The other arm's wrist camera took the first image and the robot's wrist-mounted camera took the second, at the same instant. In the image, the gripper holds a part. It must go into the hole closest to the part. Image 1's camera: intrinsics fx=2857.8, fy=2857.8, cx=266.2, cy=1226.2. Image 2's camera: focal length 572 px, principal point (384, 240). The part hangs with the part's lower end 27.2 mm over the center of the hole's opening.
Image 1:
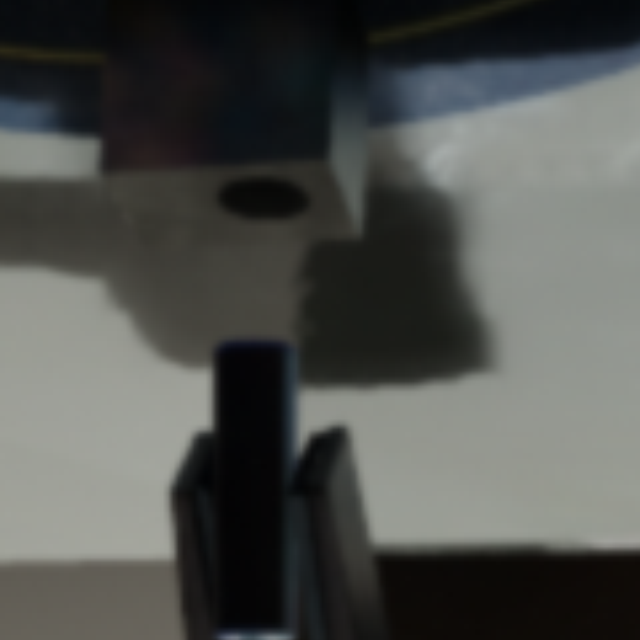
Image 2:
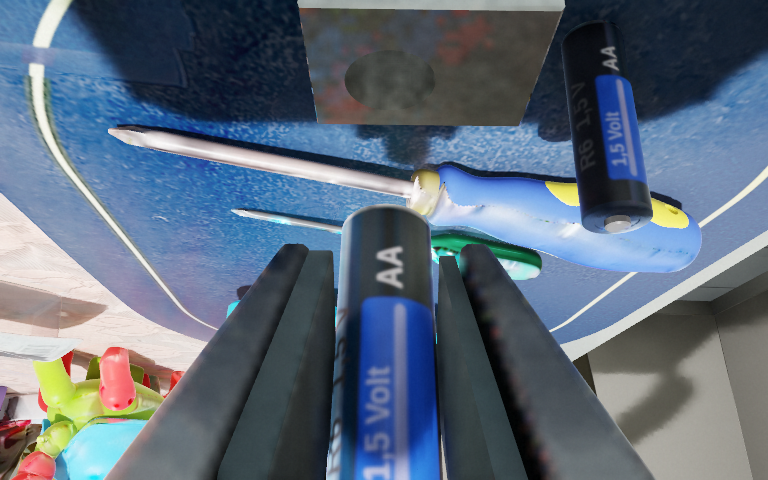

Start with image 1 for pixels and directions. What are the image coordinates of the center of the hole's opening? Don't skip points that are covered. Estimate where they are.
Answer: (263, 199)
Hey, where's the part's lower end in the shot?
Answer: (255, 346)
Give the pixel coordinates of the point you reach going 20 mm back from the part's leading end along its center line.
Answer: (255, 466)
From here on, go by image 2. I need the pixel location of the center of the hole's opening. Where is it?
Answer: (389, 82)
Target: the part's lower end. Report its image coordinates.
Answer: (386, 228)
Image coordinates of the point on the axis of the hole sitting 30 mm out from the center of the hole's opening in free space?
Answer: (388, 238)
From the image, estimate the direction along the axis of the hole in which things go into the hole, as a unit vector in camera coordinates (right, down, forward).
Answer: [0.01, -0.91, 0.41]
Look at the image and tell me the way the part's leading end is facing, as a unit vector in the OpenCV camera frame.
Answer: [0.01, -0.81, 0.59]
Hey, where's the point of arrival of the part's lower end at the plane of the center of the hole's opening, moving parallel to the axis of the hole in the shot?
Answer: (387, 91)
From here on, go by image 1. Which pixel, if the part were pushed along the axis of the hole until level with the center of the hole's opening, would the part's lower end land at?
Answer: (262, 192)
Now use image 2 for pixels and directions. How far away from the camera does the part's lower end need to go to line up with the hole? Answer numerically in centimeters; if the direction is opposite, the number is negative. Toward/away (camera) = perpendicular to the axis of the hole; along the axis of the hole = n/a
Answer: -0.25
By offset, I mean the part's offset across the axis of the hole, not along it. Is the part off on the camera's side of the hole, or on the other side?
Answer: the other side
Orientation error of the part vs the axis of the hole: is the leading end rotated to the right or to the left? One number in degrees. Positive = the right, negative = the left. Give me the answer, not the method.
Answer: 0
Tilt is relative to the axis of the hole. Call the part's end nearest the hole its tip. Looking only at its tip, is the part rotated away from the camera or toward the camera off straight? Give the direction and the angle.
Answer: Away from the camera, 12°
